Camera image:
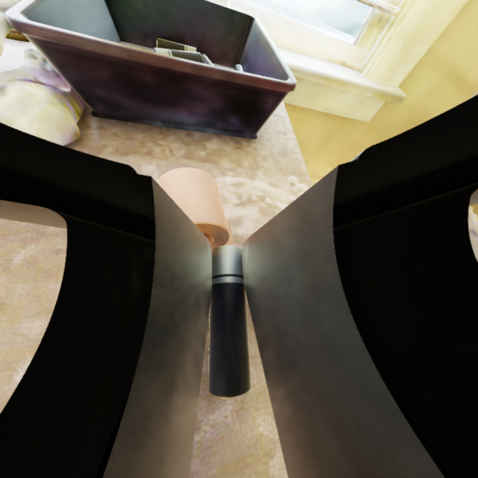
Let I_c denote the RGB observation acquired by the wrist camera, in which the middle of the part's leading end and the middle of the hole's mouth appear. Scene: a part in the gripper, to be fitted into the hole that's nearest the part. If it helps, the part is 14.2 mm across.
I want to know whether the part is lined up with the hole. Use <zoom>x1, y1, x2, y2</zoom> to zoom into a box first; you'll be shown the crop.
<zoom>130, 170, 340, 380</zoom>
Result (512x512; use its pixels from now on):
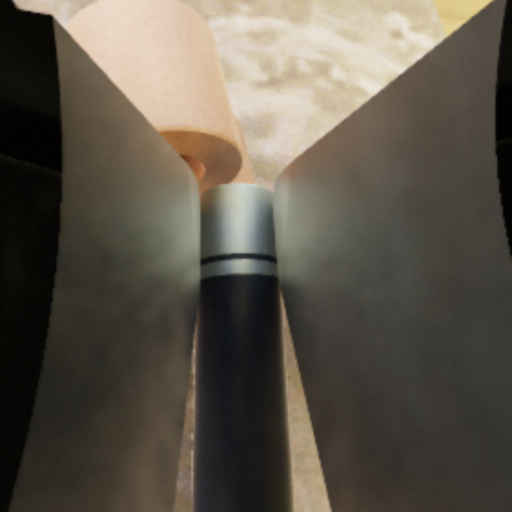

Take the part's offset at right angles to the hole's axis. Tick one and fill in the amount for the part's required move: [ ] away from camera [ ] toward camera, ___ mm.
Toward camera, 4.5 mm

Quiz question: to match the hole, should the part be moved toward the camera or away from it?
Toward it
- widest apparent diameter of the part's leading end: 76 px
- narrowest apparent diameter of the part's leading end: 29 px
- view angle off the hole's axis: 63°

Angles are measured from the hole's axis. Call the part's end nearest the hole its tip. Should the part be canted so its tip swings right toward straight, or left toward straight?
Left

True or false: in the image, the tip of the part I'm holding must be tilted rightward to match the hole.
False
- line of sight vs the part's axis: 68°
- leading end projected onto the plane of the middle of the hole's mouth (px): x=232, y=174
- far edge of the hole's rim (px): x=166, y=194
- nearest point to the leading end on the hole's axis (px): x=162, y=195

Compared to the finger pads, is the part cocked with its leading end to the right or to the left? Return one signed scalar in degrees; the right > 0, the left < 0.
+1
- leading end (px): x=236, y=191
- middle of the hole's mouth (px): x=160, y=176
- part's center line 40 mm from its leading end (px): x=242, y=451
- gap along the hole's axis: 3.5 mm
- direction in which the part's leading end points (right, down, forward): [-0.05, -0.90, 0.43]
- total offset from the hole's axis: 13.5 mm
